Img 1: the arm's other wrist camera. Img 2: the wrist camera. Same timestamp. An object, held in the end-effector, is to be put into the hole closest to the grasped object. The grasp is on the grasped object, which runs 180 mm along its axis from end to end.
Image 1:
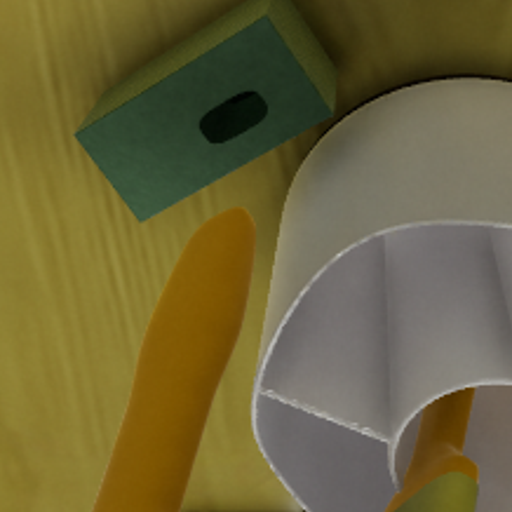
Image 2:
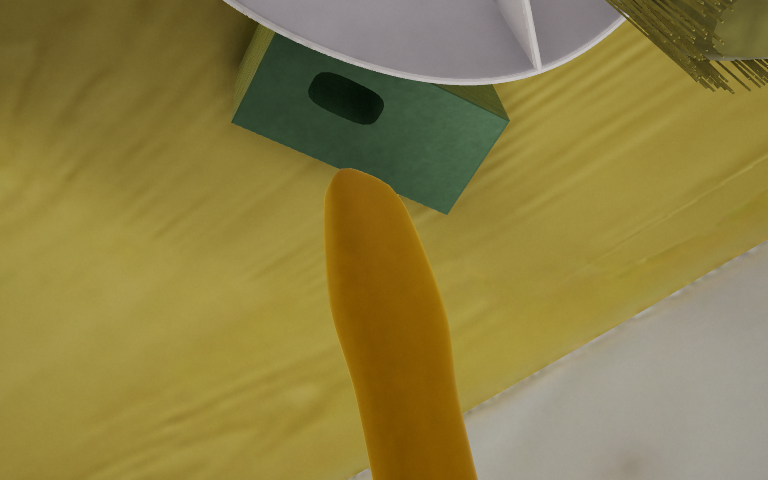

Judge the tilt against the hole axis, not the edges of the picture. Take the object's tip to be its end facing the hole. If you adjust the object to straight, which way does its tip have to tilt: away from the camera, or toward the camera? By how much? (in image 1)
Away from the camera, 2.0 degrees
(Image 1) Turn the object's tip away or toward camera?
away
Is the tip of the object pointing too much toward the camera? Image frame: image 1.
Yes
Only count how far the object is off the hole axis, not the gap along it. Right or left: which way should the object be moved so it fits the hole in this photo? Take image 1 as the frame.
left
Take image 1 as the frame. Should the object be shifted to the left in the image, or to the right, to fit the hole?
It should be shifted to the left.
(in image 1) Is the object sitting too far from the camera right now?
Yes
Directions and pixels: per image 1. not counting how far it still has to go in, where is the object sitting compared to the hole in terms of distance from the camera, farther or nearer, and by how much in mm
farther, 1.3 mm
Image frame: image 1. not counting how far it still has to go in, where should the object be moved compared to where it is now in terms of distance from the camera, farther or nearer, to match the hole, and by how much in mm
nearer, 1.3 mm
